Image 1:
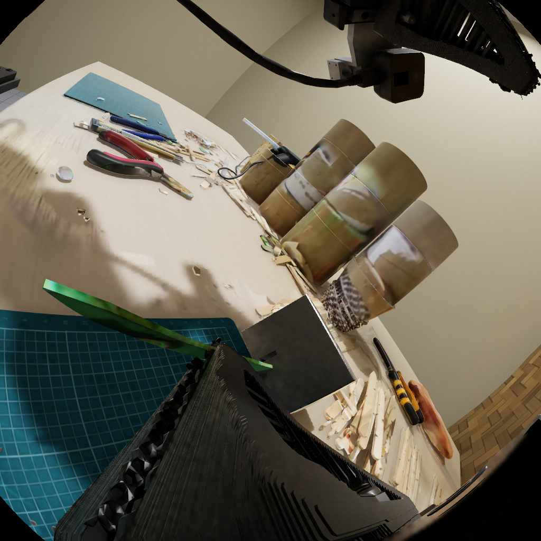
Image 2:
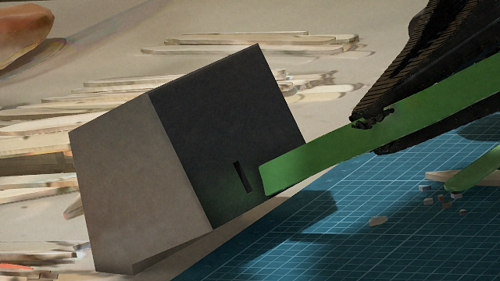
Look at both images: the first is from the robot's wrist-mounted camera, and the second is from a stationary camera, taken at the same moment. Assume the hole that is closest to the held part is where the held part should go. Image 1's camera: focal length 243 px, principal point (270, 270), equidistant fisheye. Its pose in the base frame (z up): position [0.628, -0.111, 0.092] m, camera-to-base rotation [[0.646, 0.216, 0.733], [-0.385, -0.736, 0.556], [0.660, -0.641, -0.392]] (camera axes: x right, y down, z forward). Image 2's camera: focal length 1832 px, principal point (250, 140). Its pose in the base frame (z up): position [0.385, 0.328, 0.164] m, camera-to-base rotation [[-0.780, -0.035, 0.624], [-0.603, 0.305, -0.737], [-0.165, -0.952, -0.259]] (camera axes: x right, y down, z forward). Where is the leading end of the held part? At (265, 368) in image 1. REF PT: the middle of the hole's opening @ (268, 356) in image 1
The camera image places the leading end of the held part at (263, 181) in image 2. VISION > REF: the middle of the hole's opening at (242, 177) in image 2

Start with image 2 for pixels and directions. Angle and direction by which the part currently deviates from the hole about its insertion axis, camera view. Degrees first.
15° clockwise

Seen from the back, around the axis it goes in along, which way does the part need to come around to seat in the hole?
Counterclockwise
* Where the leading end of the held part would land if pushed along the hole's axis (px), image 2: (260, 182)

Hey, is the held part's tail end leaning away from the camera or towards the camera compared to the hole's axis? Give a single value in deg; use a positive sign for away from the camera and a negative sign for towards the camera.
-1

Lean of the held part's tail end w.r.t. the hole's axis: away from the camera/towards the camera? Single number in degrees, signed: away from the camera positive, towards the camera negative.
-1

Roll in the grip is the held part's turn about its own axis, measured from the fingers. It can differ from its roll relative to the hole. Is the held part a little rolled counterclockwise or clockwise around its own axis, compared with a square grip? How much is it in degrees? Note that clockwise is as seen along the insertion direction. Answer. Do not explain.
24° clockwise
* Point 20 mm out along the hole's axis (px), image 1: (252, 351)
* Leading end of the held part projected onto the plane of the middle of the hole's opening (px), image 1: (266, 368)

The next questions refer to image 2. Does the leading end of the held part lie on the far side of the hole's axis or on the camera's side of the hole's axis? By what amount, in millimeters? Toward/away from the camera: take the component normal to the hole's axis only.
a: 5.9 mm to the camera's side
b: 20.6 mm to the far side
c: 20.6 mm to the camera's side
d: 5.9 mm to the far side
d

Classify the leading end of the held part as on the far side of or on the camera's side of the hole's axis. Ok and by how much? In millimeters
5.9 mm to the far side

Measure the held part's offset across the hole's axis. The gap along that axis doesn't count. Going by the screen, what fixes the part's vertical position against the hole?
Bring it higher

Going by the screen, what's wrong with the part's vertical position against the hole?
It's low
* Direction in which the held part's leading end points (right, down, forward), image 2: [-0.65, 0.32, 0.68]
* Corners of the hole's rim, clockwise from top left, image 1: (259, 358), (275, 350), (277, 354), (261, 362)
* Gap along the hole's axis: 1.6 mm
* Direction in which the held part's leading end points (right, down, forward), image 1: [0.35, 0.45, 0.82]

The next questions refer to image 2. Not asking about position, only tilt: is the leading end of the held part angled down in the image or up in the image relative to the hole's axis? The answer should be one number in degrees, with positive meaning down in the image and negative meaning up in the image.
+1
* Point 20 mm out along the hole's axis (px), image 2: (288, 157)

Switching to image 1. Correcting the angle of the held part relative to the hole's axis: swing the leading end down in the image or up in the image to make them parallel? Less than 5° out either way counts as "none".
none
